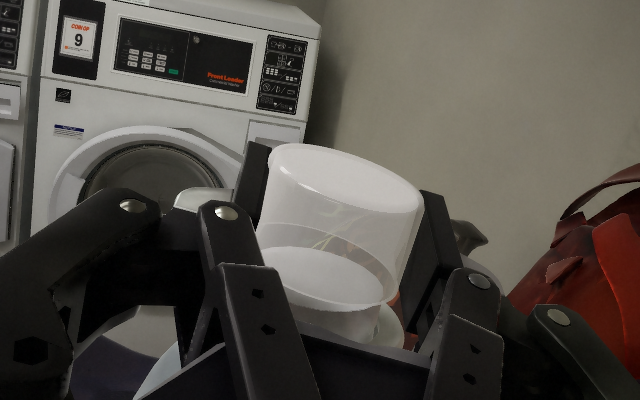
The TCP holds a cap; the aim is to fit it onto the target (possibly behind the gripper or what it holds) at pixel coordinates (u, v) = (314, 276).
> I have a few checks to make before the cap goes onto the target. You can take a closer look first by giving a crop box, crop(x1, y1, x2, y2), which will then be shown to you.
crop(170, 70, 440, 340)
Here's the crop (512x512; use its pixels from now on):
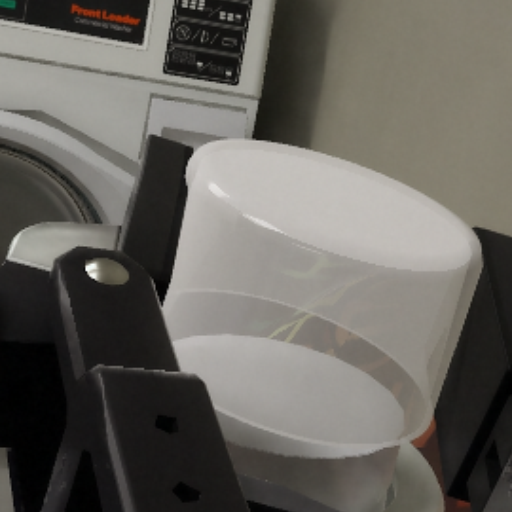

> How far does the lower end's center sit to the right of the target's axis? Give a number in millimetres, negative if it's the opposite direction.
0.5

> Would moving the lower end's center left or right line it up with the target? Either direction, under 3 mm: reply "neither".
neither
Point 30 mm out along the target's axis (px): (316,202)
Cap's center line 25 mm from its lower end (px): (337,206)
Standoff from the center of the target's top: 6.5 mm
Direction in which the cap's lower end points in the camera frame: [-0.30, 0.90, 0.32]
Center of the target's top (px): (274,390)

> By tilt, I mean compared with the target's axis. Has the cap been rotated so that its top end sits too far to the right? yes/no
yes

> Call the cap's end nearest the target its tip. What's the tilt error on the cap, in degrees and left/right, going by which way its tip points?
6° left
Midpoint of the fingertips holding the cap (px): (311,238)
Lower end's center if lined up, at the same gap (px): (282,351)

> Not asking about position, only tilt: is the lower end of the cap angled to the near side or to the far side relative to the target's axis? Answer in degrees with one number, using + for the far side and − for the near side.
0

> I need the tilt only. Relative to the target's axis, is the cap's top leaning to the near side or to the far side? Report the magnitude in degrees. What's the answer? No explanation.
0°

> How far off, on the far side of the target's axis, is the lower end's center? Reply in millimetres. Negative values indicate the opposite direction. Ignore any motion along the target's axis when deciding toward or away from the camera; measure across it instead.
-4.0

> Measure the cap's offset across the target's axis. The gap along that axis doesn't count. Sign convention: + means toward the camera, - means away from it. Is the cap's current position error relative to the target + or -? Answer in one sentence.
The error is +.
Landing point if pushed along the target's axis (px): (274,402)
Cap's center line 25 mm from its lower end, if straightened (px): (319,200)
